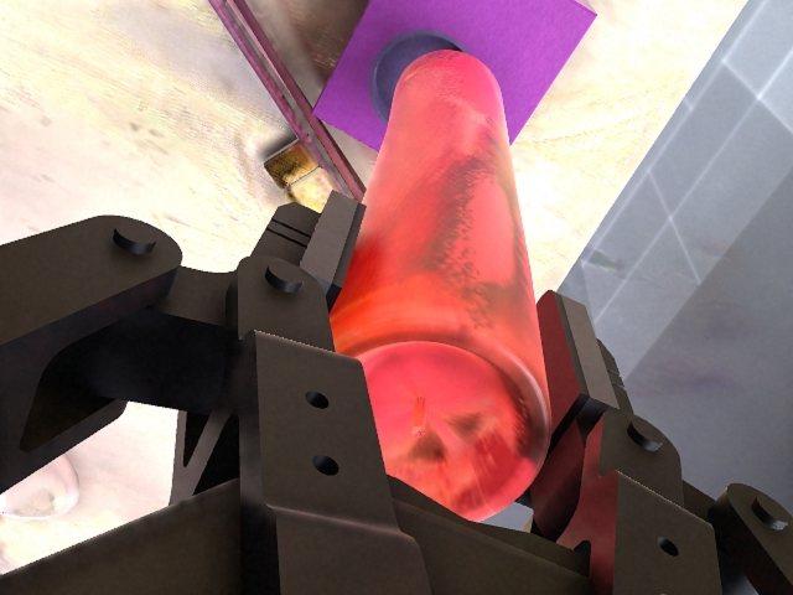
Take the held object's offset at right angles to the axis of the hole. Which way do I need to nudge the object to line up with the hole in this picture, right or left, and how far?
Left, 9 mm

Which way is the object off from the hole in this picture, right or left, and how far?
Right, 9 mm

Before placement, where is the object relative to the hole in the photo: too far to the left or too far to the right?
It's too far to the right.

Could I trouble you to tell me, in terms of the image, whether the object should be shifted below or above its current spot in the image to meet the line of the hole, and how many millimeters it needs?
Below, 1 mm

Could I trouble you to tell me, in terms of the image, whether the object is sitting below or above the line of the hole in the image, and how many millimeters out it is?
Above, 1 mm
